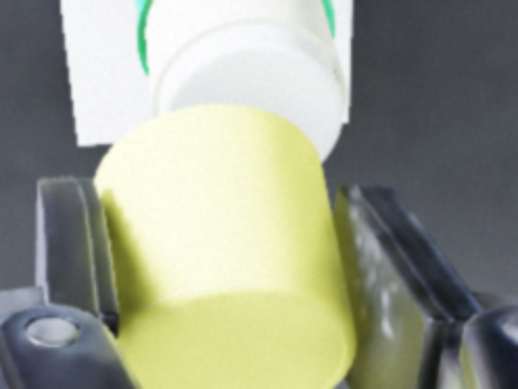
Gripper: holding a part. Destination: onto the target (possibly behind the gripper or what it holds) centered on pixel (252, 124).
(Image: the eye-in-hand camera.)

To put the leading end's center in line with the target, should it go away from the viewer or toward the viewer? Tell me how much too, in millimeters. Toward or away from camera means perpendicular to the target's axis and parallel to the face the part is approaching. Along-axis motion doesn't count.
Toward, 3.0 mm
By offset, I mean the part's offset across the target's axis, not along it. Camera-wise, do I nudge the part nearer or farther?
nearer
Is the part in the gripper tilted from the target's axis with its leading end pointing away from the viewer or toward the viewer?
Toward
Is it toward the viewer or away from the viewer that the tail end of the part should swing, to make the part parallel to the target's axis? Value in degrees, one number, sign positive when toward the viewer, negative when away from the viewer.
+12
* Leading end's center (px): (207, 185)
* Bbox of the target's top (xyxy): [161, 43, 344, 198]
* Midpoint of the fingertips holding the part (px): (207, 251)
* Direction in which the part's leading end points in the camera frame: [-0.02, -0.77, 0.64]
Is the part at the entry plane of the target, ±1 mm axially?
No
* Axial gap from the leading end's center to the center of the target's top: 8.2 mm
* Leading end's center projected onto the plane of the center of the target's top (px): (202, 151)
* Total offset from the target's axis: 7.8 mm
